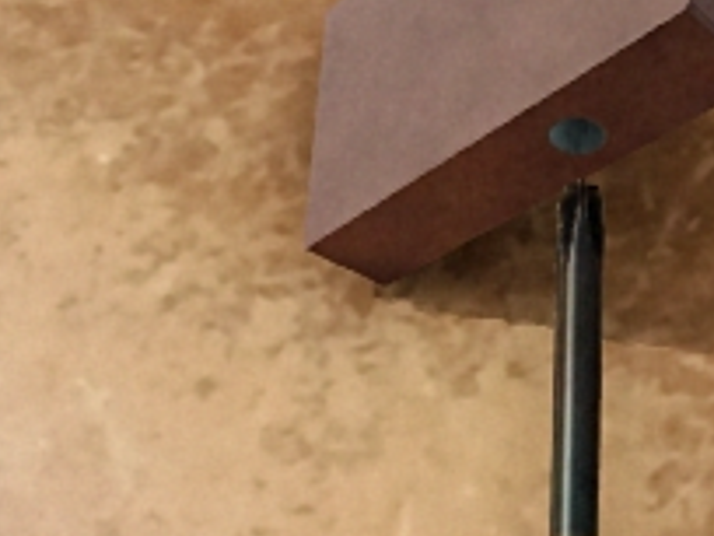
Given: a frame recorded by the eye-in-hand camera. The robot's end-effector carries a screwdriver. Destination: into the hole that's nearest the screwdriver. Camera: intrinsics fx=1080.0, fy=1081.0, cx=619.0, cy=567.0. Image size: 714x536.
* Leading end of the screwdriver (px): (582, 184)
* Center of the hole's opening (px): (577, 136)
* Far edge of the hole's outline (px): (576, 153)
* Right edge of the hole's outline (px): (604, 137)
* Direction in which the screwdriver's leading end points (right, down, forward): [0.02, -0.99, 0.15]
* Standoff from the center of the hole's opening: 4.0 mm
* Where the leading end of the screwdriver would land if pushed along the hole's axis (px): (583, 150)
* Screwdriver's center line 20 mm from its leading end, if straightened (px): (577, 367)
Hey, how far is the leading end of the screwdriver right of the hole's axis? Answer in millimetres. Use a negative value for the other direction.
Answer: +0.7
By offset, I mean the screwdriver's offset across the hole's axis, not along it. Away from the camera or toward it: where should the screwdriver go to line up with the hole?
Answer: Toward it
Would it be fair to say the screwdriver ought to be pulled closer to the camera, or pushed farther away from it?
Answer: pulled
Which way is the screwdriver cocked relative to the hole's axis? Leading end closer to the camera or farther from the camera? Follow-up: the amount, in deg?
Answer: 6° closer
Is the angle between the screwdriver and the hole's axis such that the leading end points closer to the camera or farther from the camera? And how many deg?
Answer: 6° closer
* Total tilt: 6°
